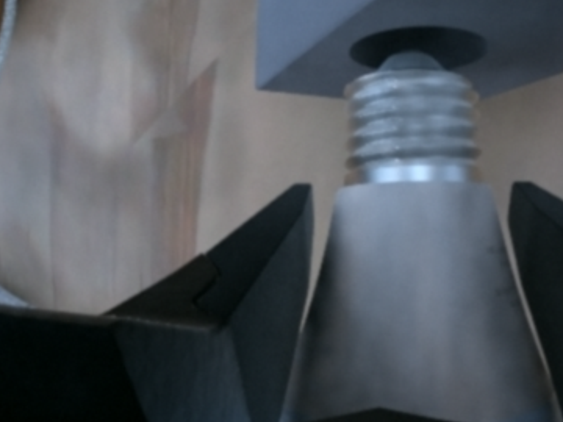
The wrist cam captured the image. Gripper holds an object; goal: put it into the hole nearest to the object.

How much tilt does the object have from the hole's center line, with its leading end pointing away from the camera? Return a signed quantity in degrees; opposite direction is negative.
1
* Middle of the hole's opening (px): [419, 51]
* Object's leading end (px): [409, 53]
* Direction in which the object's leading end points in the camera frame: [-0.01, -0.99, 0.16]
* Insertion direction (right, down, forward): [-0.01, -0.99, 0.14]
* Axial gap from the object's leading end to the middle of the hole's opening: 0.2 mm
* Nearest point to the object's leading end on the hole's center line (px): [419, 52]
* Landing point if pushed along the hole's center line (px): [409, 53]
